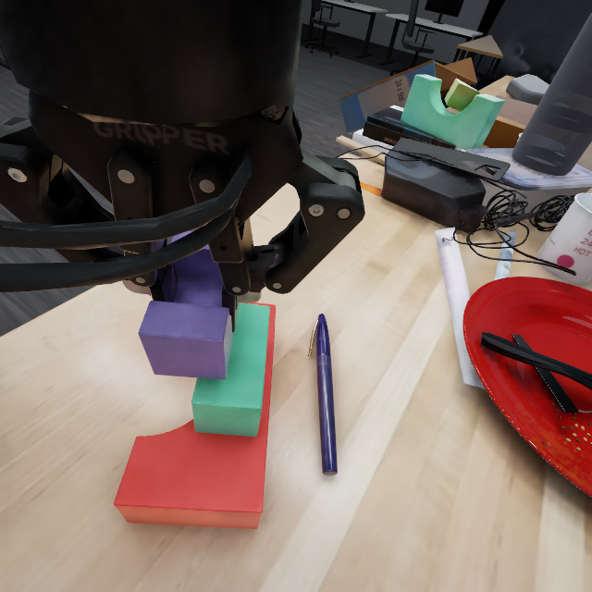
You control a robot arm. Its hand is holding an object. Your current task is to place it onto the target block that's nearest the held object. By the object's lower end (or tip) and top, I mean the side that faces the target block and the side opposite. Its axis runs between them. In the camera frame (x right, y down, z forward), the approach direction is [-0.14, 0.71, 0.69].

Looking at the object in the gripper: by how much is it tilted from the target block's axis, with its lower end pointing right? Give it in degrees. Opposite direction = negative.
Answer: 1

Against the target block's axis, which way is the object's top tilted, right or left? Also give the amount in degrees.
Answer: left, 1°

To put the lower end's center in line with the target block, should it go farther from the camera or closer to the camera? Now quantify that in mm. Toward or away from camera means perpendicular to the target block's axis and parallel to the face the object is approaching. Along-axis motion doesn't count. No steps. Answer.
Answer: closer, 14.6 mm

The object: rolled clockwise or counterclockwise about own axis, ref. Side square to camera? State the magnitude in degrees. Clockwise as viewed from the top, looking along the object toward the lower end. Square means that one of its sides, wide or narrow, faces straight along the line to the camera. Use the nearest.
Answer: clockwise, 15°

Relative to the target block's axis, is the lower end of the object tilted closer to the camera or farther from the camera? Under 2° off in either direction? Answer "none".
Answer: farther

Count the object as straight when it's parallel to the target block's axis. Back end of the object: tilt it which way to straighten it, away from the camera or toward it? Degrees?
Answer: Away from the camera, 6°

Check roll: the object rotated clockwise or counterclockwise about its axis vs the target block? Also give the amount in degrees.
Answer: 0°

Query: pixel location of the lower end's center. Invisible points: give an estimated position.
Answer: x=203, y=319

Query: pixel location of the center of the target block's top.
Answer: x=236, y=347

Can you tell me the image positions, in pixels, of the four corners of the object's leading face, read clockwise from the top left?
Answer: x=185, y=270, x=242, y=276, x=226, y=380, x=153, y=375

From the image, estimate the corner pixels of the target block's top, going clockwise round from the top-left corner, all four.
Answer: x=215, y=299, x=270, y=304, x=263, y=408, x=190, y=403

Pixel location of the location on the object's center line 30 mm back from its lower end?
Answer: x=200, y=286

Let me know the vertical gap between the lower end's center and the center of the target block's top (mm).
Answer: 9.2 mm

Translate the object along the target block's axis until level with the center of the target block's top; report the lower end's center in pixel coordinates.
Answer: x=204, y=329

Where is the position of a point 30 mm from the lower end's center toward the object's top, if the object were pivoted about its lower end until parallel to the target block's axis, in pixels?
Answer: x=201, y=282
